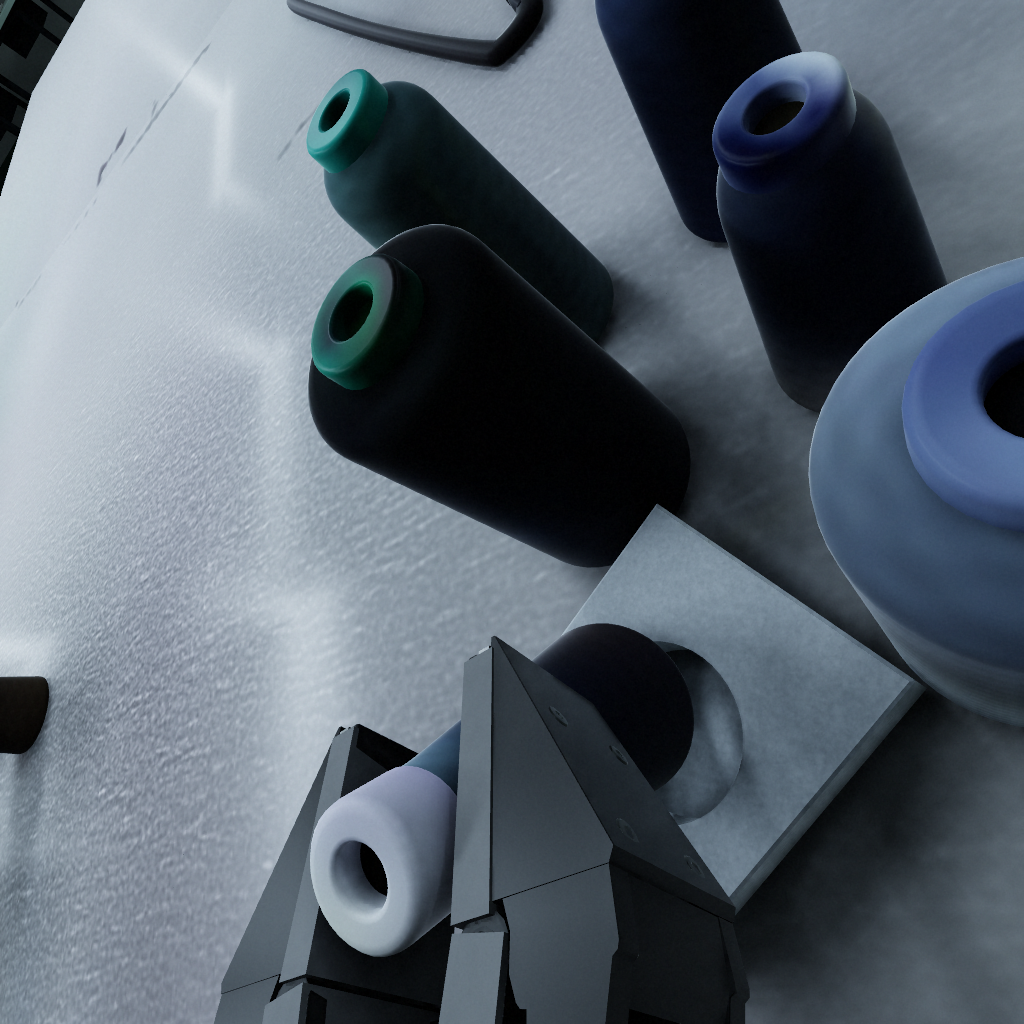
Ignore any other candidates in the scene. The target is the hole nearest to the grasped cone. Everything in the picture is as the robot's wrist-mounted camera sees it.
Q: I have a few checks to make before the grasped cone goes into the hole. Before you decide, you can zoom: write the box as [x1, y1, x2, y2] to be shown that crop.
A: [330, 340, 960, 970]
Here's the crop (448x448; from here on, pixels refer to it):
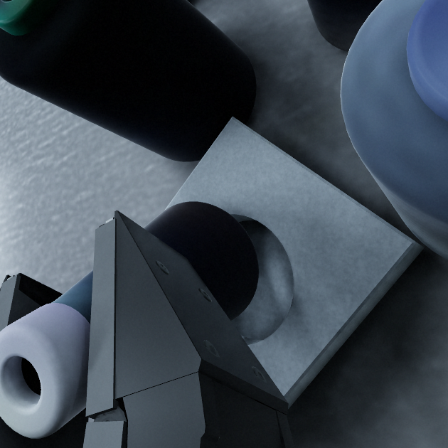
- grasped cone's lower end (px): (200, 260)
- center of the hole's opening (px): (231, 276)
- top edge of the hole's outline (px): (230, 214)
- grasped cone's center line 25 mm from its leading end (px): (171, 280)
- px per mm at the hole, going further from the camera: 2.6
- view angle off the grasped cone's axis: 26 degrees
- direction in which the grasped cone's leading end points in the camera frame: [0.50, 0.03, 0.87]
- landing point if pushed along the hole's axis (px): (209, 261)

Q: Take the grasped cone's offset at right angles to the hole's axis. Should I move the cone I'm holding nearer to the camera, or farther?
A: I should move it nearer.

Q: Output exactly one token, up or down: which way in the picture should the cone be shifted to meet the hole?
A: down

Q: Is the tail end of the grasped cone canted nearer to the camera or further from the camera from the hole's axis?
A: nearer

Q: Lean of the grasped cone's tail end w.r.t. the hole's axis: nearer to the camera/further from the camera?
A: nearer
